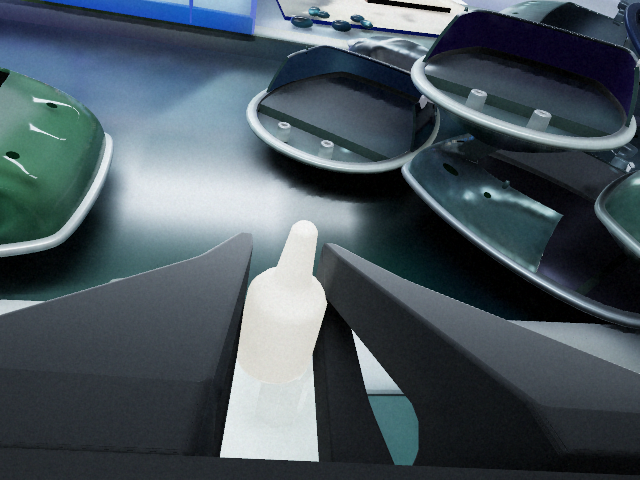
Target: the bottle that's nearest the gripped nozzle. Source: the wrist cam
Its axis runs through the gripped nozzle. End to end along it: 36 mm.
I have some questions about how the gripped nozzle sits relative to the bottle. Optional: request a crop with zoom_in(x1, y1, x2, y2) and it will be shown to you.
zoom_in(150, 230, 380, 460)
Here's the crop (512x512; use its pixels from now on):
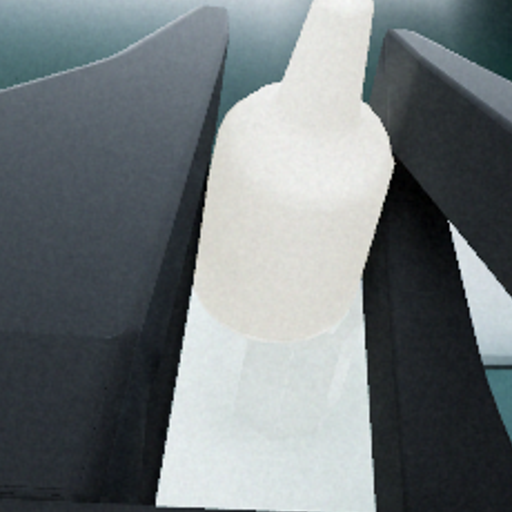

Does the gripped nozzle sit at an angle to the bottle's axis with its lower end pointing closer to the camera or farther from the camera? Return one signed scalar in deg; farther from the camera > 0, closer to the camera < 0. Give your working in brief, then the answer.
Lower end at (275, 271)
30 mm back along its center line: (323, 44)
If it were straight, that would be at (320, 50)
The difference has a component of 6.7 px farther from the camera
At about 7.7 px/mm, that's 6.7 / 7.7 = 0.9 mm
Its back end leans asin(0.9 / 30) = 2° that way, so its lower end points closer to the camera
Answer: -2

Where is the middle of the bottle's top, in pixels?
(303, 296)

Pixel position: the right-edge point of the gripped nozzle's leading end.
(357, 289)

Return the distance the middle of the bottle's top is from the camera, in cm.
11.1 cm

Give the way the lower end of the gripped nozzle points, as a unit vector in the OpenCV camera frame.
[-0.19, 0.78, 0.59]

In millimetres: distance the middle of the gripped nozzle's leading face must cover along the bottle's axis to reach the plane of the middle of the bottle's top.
3.2 mm

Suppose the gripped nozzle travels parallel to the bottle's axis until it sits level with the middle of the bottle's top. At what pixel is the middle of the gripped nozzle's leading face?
(271, 290)
